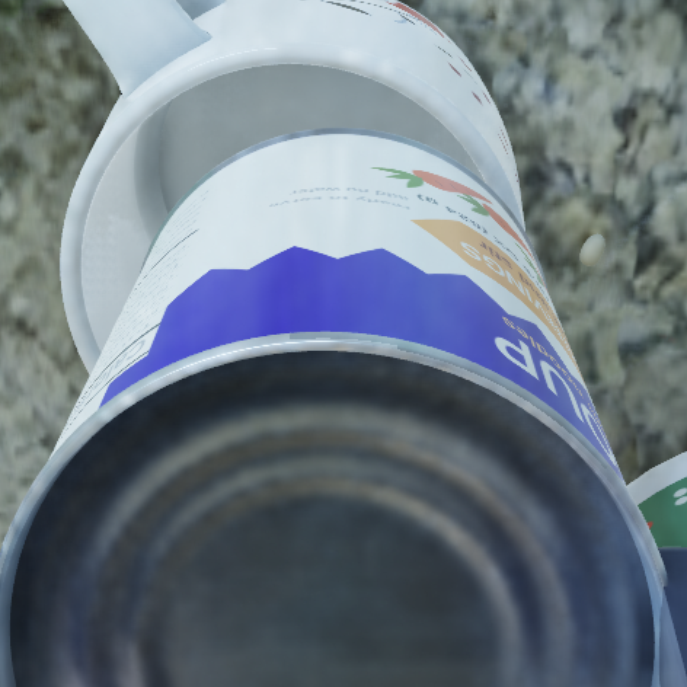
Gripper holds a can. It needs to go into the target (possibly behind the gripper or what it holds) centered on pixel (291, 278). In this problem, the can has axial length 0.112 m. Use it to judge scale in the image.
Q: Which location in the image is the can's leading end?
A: (340, 331)
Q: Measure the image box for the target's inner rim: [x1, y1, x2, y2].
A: [77, 63, 511, 477]
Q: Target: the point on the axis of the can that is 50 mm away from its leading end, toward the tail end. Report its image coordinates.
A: (336, 441)
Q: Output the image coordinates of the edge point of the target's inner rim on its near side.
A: (314, 62)
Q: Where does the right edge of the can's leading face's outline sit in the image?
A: (548, 355)
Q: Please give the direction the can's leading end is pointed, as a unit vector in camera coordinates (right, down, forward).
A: [0.06, -0.24, 0.97]
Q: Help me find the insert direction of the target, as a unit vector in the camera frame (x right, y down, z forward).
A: [0.07, -0.23, 0.97]
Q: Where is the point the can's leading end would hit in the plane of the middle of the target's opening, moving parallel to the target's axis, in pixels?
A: (341, 308)
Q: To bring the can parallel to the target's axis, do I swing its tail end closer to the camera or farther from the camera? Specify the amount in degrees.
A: closer, 0.6°
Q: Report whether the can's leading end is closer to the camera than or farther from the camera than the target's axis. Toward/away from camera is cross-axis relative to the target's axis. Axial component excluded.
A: farther
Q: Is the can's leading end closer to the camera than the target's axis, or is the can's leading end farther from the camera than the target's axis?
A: farther
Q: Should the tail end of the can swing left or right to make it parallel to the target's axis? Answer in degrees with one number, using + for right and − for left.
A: -0.3
